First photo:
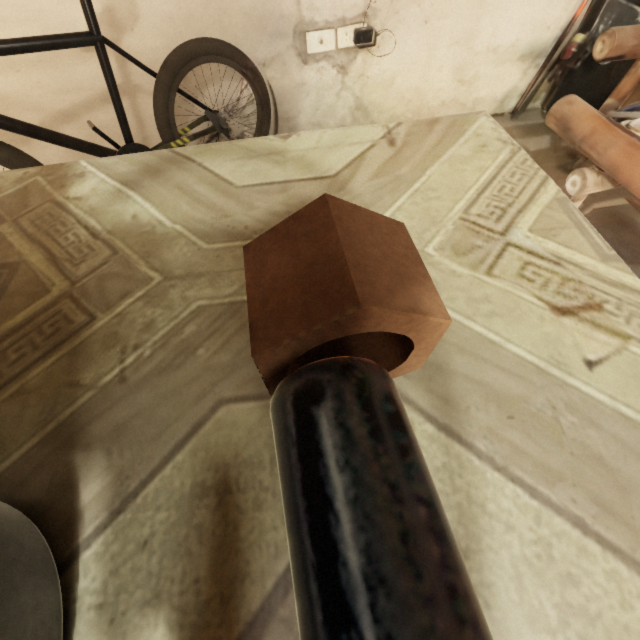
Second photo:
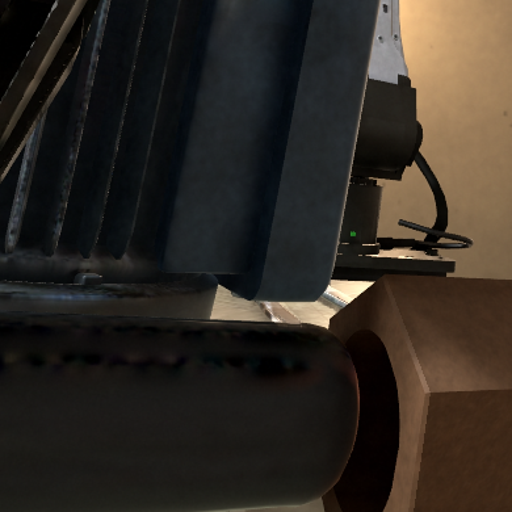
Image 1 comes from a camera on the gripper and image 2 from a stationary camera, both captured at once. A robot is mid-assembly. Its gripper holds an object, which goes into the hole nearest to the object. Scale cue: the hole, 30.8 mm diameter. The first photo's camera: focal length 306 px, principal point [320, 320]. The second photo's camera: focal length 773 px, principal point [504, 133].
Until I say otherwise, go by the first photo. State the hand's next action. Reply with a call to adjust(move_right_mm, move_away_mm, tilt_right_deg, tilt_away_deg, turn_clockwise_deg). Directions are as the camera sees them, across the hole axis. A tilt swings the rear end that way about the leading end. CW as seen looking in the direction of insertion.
adjust(6.2, 1.0, -1, 2, 0)
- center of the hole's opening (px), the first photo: [351, 364]
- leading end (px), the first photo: [326, 375]
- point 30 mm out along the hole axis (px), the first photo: [388, 506]
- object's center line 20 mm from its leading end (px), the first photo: [348, 465]
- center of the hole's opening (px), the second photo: [360, 424]
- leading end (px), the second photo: [338, 410]
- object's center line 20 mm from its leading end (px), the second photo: [217, 413]
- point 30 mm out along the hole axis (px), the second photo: [163, 436]
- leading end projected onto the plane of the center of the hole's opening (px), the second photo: [347, 410]
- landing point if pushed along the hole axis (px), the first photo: [325, 368]
